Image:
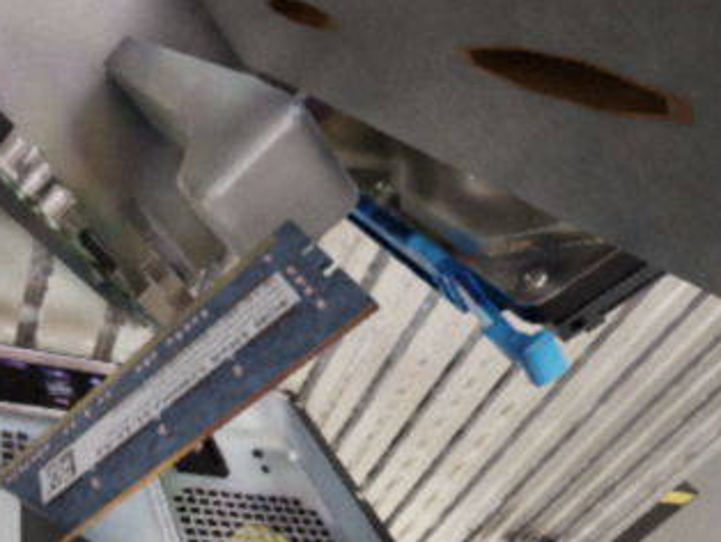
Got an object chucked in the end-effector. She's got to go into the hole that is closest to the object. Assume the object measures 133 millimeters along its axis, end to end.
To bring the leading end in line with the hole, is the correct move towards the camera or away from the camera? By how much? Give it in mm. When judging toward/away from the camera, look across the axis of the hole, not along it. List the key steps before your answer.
Leading end at (329, 257), hole at (552, 76)
Gap along the axis ≈ 31.7 mm
Pushed straight in, it lands at (542, 79)
Its miss has a component of 10.0 px away from the camera
Scale that way ≈ 4.14 px/mm
Offset = 10.0 / 4.14 = 2.4 mm
Answer: 2.4 mm towards
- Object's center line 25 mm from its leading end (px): (198, 364)
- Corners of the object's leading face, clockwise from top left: (289, 217), (376, 301), (381, 308), (293, 223)
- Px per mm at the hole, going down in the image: 8.0
